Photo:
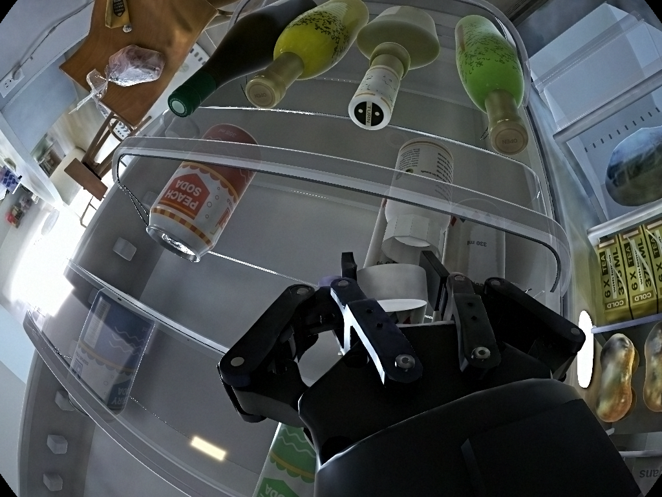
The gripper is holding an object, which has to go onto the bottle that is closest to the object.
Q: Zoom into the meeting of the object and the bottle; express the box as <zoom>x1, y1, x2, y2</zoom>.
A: <zoom>310, 170, 470, 330</zoom>
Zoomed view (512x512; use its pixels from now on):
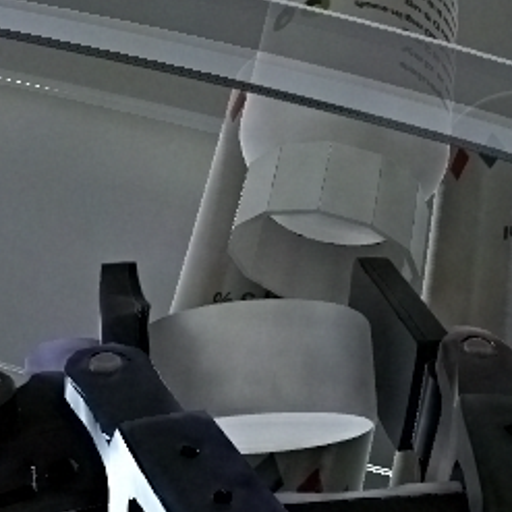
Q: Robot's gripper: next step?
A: Swing the object's tail end 17° left and 6° to the near side, pivoting on its leading end. Move the object 10 mm right. Then push it straight on.
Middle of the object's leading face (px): x=251, y=336
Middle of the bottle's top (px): x=322, y=264
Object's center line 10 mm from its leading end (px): x=254, y=389
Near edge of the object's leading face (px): x=260, y=298
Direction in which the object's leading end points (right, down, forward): [0.00, -0.93, 0.37]
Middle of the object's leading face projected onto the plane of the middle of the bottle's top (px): x=271, y=254
